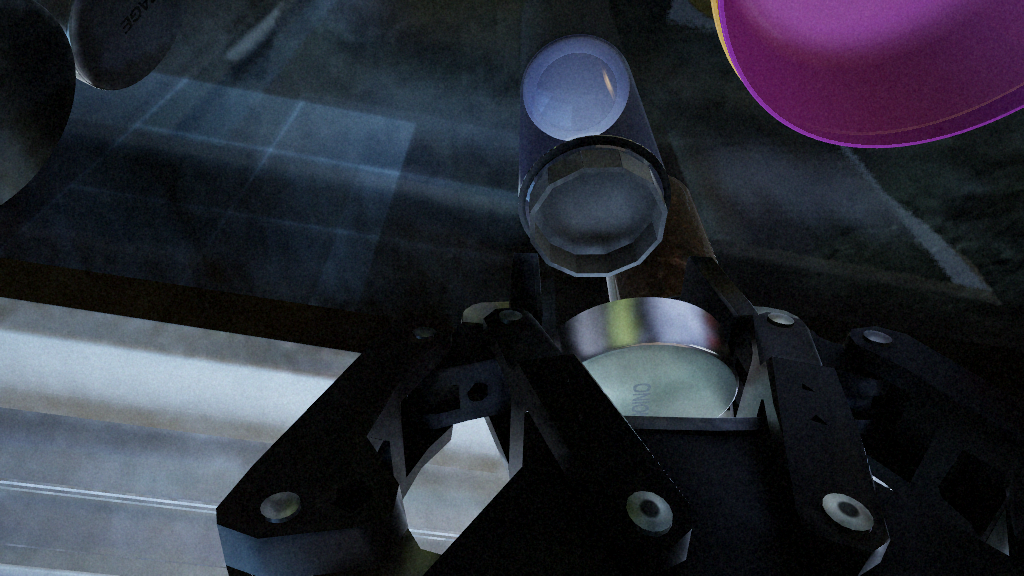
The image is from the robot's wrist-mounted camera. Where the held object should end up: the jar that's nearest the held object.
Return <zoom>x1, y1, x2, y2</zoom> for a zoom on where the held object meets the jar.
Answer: <zoom>400, 20, 840, 460</zoom>
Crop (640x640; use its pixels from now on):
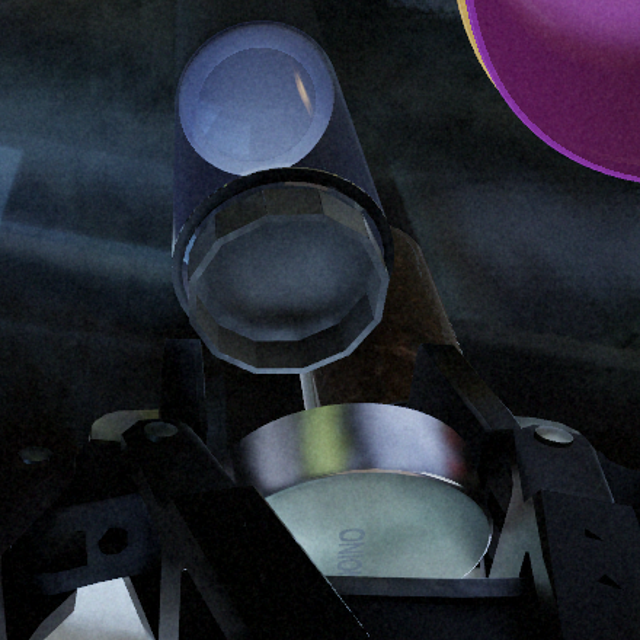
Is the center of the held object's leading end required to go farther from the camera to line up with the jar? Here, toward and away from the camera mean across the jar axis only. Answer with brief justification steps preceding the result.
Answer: Leading end at (338,488), jar at (286,300)
Gap along the axis ≈ 34.2 mm
Pushed straight on, it lands at (314,355)
Its miss has a component of 58.9 px farther from the camera
Scale that way ≈ 4.04 px/mm
Offset = 58.9 / 4.04 = 14.6 mm
=> no
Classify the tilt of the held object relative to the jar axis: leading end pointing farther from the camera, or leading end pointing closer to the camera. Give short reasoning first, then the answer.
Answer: If it were straight, the held object would be seen about 50° from end-on
It's seen about 55° from end-on
Its tail end leans 55 - 50 = 5° farther from the camera, so its leading end points closer to the camera
=> closer
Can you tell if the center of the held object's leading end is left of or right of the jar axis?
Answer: right
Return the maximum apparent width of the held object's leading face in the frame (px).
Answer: 266 px
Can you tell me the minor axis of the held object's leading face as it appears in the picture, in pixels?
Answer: 151 px
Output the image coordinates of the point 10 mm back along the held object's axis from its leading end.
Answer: (347,539)
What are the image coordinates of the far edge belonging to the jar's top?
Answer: (299,374)
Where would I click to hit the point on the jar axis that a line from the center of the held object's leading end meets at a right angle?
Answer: (306,431)
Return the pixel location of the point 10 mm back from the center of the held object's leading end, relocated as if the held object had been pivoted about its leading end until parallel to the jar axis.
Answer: (347,536)
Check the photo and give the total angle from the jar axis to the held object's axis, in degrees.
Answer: 5°
